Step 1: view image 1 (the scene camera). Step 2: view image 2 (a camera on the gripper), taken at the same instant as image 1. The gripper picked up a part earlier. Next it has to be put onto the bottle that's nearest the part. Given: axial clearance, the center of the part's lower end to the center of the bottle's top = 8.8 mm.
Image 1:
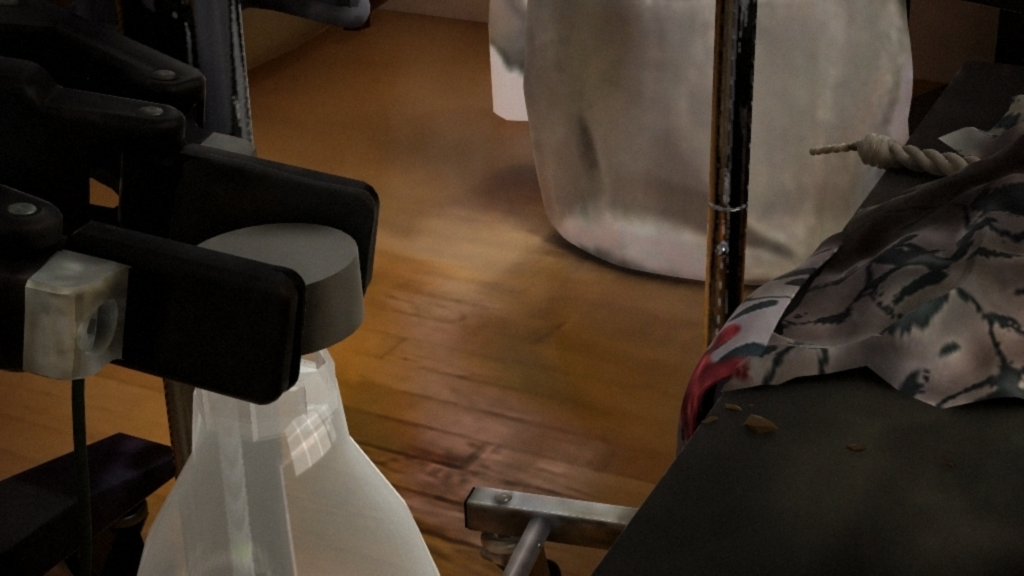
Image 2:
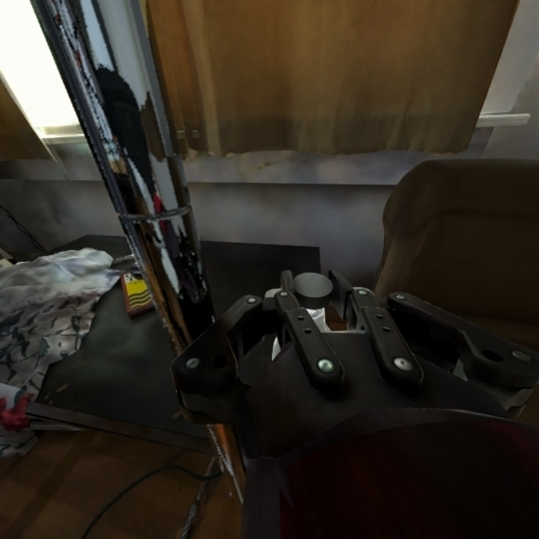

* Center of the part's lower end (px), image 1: [277, 321]
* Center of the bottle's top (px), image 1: [263, 362]
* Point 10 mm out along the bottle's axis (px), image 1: [258, 310]
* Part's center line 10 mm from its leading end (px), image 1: [270, 267]
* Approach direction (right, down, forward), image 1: [0.02, 0.91, 0.42]
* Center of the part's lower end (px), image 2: [310, 296]
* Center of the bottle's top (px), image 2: [309, 308]
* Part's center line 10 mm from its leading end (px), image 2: [312, 286]
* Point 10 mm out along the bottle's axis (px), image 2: [310, 298]
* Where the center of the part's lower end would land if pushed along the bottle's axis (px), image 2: [310, 304]
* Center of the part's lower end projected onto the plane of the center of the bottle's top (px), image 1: [281, 367]
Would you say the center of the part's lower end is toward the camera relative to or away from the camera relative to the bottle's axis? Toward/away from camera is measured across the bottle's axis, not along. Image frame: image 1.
Toward
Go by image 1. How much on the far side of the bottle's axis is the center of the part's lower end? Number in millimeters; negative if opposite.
-2.7
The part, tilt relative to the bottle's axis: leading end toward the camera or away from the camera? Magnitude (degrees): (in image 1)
Toward, 1°
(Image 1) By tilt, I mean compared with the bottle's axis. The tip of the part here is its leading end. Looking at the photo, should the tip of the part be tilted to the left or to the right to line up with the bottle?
To the left.
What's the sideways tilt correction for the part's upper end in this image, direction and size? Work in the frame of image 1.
Right, 2°
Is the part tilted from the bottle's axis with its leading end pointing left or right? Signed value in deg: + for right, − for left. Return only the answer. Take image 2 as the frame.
-1
